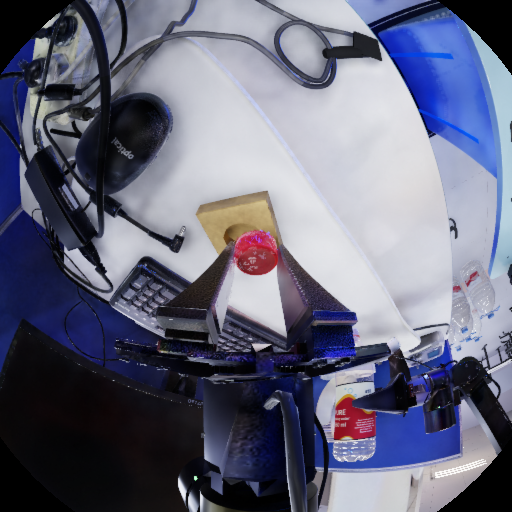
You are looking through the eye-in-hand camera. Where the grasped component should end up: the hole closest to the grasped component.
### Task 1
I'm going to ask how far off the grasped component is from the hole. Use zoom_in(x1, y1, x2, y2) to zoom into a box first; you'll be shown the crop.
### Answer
zoom_in(200, 180, 340, 320)
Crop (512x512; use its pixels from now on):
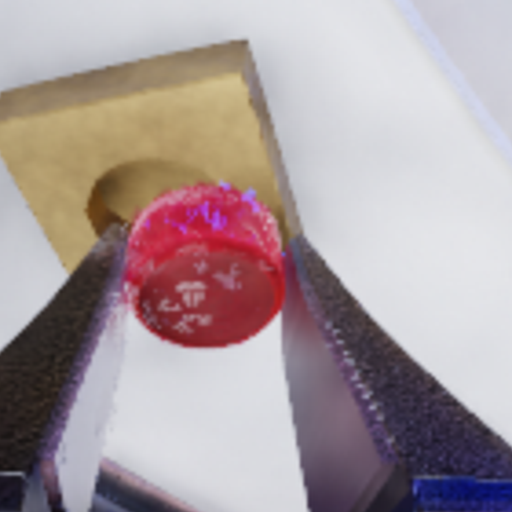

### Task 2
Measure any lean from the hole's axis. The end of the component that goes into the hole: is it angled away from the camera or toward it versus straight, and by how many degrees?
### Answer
Away from the camera, 5°

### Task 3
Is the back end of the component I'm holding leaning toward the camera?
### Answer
Yes.

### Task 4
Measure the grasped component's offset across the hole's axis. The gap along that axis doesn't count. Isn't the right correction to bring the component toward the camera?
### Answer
No

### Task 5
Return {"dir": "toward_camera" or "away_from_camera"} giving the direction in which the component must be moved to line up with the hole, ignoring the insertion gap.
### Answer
{"dir": "away_from_camera"}

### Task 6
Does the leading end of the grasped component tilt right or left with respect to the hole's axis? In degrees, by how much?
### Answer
left, 7°

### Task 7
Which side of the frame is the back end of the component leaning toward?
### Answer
Right

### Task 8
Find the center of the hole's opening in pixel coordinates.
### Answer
x=159, y=216

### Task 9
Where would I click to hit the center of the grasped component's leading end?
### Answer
x=201, y=237

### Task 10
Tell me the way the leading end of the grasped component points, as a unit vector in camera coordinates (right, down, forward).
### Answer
[-0.02, -0.69, 0.72]

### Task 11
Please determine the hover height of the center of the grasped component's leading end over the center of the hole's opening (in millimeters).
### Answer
17.5 mm

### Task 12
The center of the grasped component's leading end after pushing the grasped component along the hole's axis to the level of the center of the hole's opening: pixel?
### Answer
x=210, y=183
